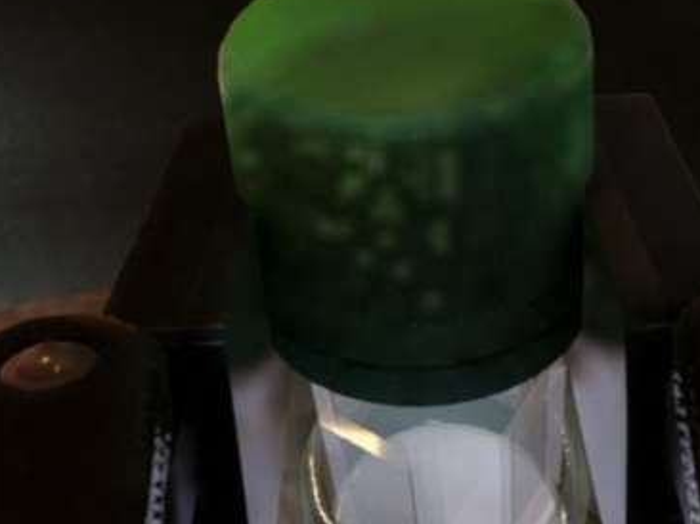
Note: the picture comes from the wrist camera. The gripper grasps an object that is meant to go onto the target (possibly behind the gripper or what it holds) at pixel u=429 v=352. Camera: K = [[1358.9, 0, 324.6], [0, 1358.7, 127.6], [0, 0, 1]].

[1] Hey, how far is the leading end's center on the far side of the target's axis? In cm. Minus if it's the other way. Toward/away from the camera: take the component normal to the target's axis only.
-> 0.17
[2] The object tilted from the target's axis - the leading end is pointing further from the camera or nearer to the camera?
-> Nearer
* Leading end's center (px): (423, 293)
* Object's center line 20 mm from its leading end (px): (404, 62)
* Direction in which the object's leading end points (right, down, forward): [0.10, 0.84, 0.53]
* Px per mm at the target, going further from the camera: 11.1
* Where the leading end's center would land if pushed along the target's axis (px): (426, 333)
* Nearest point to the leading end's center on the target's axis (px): (426, 312)
